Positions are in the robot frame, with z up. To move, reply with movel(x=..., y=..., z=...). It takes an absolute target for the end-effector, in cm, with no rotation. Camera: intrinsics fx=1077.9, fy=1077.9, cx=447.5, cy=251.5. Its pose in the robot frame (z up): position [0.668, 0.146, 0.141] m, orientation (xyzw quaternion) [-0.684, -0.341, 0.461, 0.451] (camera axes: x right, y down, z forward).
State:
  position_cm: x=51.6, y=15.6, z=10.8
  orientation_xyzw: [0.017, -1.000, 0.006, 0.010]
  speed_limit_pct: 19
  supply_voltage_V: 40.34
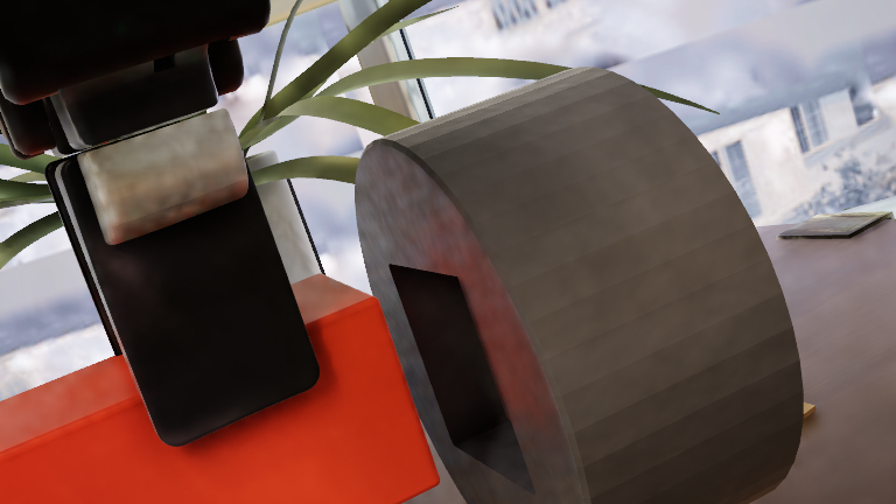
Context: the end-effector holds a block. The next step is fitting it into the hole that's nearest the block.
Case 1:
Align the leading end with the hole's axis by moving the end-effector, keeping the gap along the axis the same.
movel(x=51.6, y=15.6, z=10.3)
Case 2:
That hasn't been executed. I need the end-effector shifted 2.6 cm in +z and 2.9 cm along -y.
movel(x=51.6, y=12.7, z=13.4)
